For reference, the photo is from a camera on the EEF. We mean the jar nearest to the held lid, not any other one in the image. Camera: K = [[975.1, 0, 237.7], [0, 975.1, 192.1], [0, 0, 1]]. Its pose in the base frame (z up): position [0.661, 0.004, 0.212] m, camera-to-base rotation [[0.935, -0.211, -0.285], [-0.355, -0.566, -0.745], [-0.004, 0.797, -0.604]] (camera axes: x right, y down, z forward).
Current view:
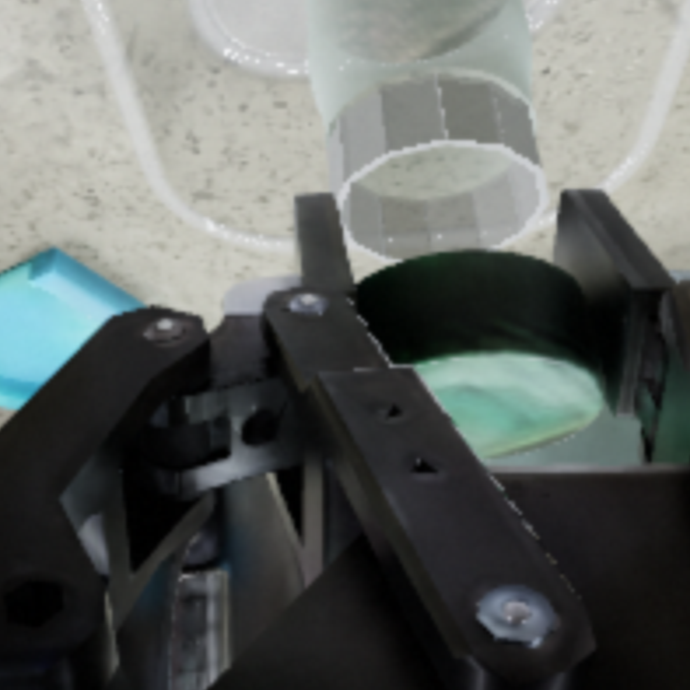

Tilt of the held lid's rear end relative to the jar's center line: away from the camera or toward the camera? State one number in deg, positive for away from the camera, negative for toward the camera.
0
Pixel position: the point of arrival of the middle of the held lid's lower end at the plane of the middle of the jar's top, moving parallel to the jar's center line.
[444, 236]
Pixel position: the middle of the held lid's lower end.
[456, 316]
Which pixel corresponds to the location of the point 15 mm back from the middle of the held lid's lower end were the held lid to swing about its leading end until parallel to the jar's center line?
[468, 400]
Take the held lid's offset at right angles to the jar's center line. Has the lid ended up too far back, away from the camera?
Yes
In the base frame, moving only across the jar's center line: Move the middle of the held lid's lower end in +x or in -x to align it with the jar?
+x
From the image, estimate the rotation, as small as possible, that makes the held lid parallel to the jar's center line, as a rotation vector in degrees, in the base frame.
[0, 0, 0]
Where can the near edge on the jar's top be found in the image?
[429, 141]
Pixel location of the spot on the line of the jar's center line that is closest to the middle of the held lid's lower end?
[451, 290]
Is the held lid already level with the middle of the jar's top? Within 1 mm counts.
No
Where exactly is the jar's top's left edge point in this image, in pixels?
[334, 223]
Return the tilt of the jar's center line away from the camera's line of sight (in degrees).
55°
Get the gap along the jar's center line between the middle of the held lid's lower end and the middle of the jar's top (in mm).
16.2 mm
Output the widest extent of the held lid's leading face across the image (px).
255 px
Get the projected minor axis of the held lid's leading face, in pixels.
125 px
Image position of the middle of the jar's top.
[439, 208]
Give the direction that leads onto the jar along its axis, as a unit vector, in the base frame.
[0.00, 0.00, -1.00]
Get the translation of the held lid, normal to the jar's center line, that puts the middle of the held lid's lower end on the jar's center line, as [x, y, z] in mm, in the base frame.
[0.9, 8.4, 0.0]
